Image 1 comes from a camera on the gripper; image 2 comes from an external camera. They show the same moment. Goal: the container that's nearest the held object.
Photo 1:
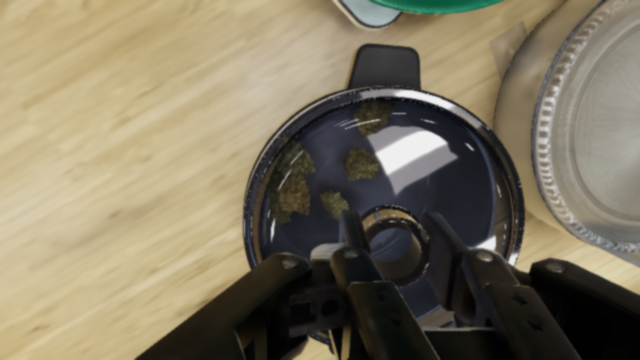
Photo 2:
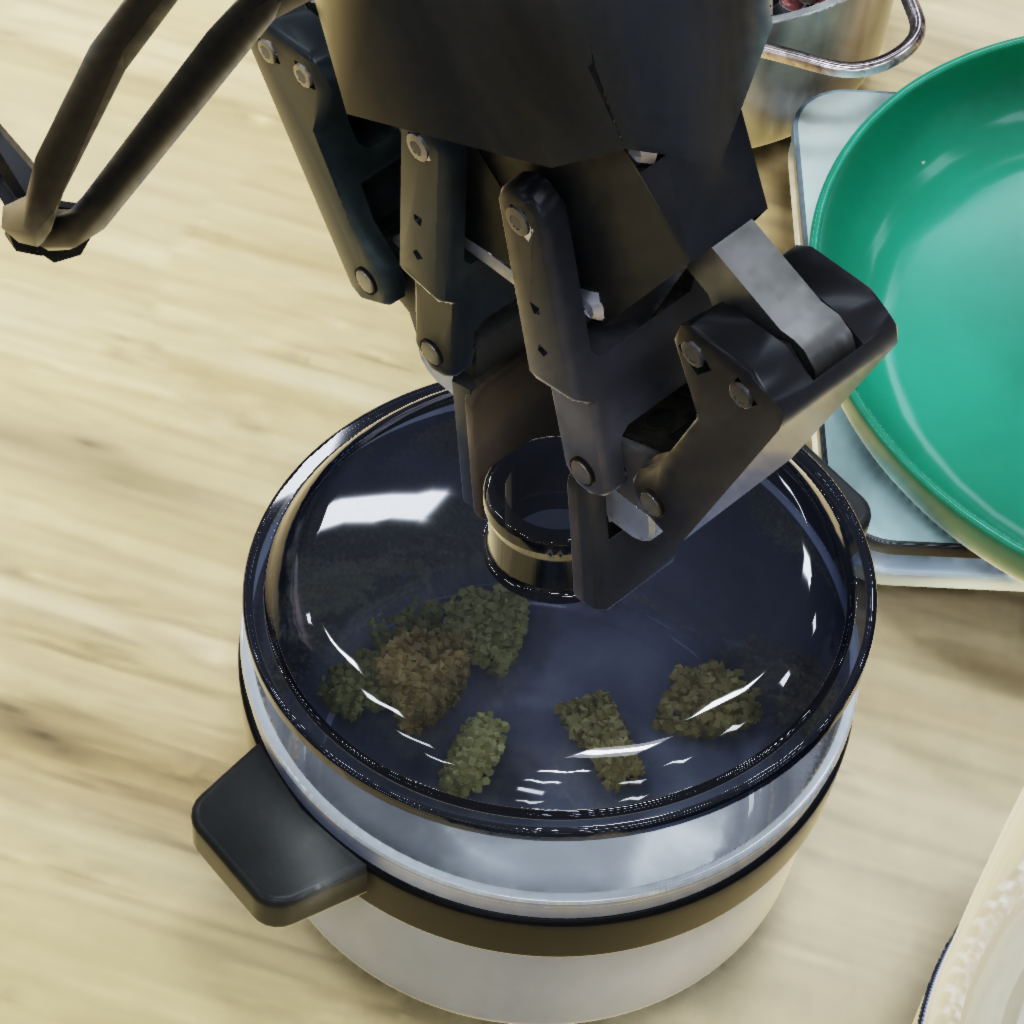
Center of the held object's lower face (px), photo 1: [382, 228]
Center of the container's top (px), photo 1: [375, 220]
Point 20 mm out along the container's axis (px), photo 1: [388, 236]
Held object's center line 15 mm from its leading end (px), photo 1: [388, 241]
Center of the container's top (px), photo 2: [552, 630]
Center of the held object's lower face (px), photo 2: [559, 588]
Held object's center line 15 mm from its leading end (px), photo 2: [559, 535]
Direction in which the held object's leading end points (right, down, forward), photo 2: [0.01, 0.70, 0.72]
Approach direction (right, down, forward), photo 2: [-0.07, 0.61, 0.79]
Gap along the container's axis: 13.3 mm
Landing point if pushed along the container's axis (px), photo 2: [553, 627]
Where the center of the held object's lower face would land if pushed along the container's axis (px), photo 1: [374, 218]
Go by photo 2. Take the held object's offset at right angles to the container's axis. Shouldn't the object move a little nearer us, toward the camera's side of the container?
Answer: Yes
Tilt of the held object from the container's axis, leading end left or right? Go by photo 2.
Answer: Right
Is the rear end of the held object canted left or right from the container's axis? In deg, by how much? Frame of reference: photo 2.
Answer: Left, 5°
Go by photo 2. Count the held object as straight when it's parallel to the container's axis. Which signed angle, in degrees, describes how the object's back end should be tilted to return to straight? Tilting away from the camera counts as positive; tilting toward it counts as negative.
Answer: -6°
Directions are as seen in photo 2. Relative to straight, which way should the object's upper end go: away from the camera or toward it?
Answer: Its upper end should go toward the camera.
